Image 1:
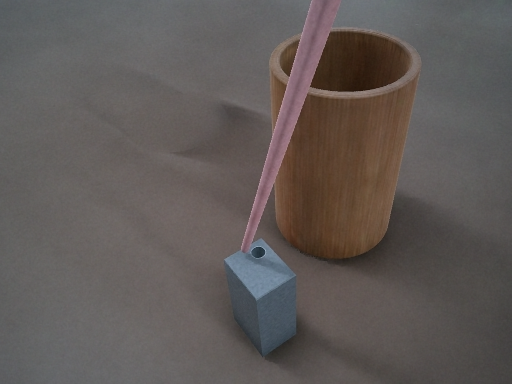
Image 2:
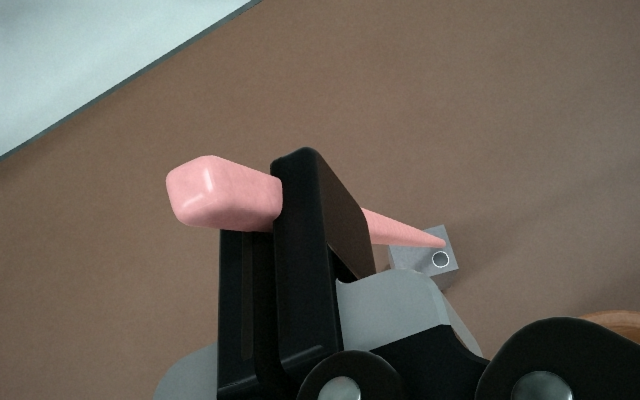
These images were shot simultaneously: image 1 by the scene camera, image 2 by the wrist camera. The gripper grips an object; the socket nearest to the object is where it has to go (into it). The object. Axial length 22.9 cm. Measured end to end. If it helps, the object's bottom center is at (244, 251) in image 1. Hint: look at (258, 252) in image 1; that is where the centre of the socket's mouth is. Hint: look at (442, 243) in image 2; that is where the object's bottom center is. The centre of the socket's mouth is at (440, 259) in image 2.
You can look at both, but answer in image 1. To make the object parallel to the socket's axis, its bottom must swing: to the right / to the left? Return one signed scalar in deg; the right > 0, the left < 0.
14
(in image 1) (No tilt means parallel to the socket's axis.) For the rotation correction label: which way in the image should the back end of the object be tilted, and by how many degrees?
Left, 14°
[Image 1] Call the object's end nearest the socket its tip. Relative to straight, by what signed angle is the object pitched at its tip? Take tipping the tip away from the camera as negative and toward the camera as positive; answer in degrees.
-8°
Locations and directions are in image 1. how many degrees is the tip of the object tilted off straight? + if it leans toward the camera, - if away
-8°
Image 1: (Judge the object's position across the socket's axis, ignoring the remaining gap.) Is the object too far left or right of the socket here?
left
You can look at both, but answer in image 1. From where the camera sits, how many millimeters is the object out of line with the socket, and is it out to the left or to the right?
7.3 mm, to the left
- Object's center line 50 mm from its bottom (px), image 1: (264, 190)
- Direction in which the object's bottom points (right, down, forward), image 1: [-0.19, 0.63, 0.76]
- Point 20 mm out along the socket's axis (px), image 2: (443, 250)
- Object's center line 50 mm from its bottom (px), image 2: (426, 240)
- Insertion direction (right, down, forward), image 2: [0.14, 0.31, 0.94]
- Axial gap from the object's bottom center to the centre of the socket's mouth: 3.0 mm
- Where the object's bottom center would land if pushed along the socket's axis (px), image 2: (441, 245)
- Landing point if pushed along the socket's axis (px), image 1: (244, 255)
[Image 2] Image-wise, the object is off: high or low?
High
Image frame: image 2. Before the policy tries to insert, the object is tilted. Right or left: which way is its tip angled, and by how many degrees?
Right, 11 degrees
